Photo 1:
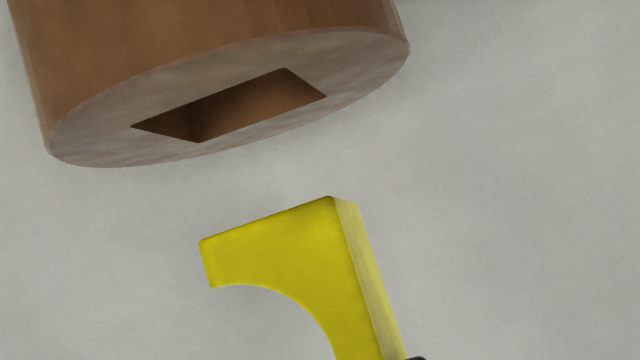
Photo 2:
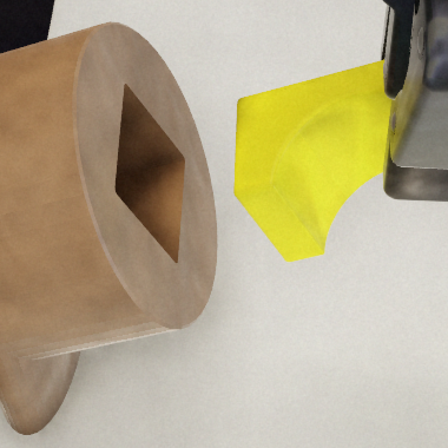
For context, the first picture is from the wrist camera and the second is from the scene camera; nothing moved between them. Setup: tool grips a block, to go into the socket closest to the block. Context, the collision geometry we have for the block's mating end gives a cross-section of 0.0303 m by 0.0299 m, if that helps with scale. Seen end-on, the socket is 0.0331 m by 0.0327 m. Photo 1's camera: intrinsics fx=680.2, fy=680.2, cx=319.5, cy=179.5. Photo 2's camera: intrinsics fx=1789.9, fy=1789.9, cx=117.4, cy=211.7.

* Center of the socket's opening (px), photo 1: (236, 110)
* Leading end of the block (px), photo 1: (282, 218)
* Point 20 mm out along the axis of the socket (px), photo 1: (263, 202)
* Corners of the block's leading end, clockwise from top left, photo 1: (194, 239), (330, 193), (356, 200), (243, 238)
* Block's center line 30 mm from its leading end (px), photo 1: (322, 352)
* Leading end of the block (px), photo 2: (260, 181)
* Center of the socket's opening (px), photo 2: (151, 174)
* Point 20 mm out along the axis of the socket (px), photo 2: (227, 154)
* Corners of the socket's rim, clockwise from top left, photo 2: (124, 80), (185, 158), (178, 266), (114, 191)
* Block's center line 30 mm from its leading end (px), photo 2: (378, 150)
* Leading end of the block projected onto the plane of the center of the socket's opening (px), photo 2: (172, 202)
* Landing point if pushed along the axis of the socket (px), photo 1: (252, 119)
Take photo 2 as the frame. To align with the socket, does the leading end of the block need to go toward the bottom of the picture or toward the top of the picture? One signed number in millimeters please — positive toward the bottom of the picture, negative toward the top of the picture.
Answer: -8.0
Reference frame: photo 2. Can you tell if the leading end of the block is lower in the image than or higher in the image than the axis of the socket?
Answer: Lower
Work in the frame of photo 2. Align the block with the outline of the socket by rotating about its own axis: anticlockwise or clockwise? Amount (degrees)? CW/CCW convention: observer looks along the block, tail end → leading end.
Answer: Anticlockwise, 1°
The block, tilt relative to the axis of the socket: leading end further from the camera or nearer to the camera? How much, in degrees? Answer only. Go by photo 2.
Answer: 0°
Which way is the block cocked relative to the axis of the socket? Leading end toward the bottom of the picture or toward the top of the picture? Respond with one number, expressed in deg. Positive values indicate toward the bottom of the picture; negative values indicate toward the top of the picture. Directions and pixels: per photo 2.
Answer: 1
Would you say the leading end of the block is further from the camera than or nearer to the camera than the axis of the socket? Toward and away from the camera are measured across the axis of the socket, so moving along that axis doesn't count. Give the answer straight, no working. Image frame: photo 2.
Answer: Further
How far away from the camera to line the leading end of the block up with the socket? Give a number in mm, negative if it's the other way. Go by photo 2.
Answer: -8.5
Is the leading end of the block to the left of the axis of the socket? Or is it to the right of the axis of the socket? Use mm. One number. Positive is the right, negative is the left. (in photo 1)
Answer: 2.8
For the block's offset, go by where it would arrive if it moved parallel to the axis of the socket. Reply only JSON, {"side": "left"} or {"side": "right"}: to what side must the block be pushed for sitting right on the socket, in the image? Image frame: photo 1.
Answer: {"side": "left"}
